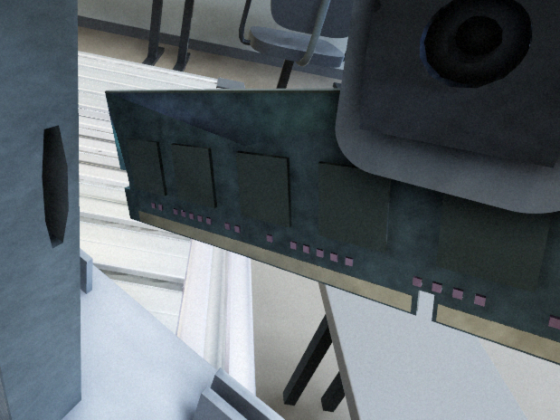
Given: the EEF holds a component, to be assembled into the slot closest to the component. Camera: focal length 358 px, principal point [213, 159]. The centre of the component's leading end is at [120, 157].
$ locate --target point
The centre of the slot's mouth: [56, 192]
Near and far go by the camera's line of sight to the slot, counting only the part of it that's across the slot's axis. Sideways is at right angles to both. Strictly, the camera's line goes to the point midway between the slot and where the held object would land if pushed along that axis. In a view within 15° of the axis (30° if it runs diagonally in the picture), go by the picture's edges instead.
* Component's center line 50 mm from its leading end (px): [340, 197]
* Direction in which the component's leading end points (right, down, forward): [-0.78, -0.12, 0.61]
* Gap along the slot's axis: 8.3 mm
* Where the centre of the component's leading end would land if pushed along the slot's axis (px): [96, 142]
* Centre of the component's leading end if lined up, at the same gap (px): [79, 209]
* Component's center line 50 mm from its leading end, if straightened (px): [325, 283]
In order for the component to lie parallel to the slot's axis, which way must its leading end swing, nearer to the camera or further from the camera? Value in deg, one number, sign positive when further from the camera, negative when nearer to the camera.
-18
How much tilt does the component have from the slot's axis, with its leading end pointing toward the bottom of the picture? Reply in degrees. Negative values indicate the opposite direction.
11
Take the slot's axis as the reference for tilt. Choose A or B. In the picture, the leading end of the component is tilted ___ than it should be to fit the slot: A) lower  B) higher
A
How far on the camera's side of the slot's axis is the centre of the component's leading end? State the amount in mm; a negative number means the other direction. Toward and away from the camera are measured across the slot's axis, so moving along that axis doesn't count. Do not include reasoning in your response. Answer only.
-0.4
